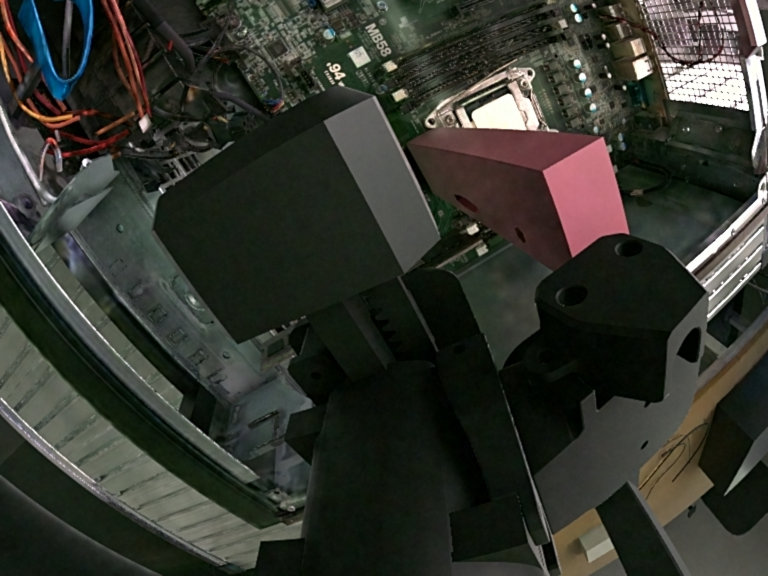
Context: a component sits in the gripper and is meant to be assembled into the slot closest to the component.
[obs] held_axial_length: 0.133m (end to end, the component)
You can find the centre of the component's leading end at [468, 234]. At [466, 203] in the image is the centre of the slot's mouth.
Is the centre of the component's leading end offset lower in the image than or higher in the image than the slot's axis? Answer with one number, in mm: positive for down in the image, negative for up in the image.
15.4
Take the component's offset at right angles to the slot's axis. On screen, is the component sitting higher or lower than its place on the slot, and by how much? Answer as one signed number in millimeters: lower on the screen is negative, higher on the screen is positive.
-15.4 mm
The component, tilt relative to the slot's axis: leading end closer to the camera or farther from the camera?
Farther
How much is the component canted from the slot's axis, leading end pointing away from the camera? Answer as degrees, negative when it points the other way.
8
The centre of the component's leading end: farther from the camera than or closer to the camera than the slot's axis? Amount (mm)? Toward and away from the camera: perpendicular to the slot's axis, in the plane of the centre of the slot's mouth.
Unclear from this view: probably between 5.0 mm closer and 6.0 mm farther. A closer look or another angle would help.
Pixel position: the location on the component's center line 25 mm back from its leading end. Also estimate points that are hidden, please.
[431, 256]
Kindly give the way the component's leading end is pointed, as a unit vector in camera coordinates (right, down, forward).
[0.86, -0.51, 0.06]
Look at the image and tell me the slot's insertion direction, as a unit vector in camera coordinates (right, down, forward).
[0.86, -0.51, -0.08]
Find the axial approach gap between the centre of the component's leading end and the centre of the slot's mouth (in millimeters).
7.3
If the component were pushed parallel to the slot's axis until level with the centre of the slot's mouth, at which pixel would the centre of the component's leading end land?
[479, 227]
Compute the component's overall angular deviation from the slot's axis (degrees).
8
